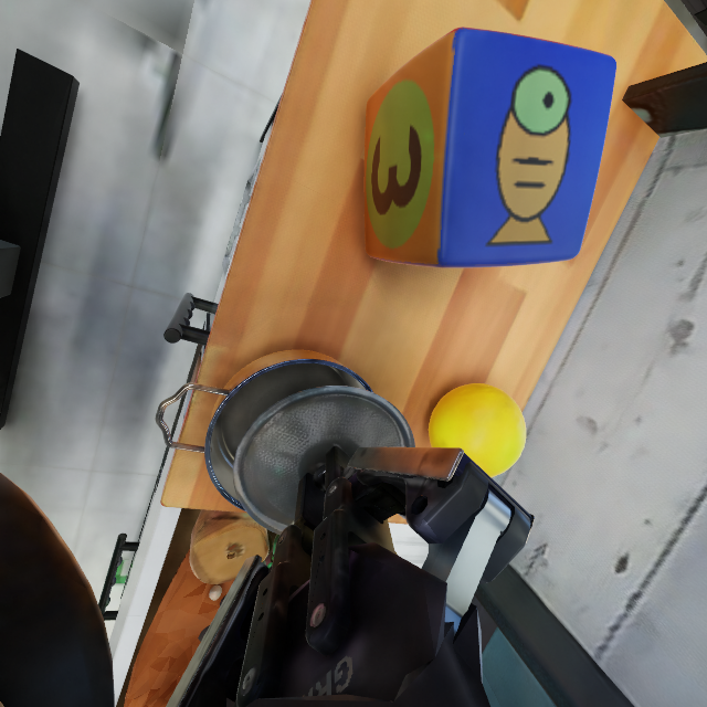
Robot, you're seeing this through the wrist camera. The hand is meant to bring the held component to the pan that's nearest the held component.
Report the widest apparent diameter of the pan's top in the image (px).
185 px
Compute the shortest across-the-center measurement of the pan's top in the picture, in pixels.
151 px
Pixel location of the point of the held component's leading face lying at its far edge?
[354, 528]
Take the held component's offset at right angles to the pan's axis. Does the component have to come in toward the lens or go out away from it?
in
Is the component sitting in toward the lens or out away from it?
out
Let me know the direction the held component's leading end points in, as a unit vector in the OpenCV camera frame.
[-0.21, -0.34, 0.92]
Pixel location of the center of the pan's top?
[301, 443]
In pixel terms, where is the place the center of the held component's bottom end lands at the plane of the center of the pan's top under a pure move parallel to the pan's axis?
[322, 454]
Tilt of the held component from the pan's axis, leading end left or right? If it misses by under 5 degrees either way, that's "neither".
right
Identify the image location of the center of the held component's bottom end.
[328, 466]
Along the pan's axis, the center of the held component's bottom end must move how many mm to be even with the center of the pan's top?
11.5 mm
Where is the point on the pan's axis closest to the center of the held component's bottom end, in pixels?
[305, 455]
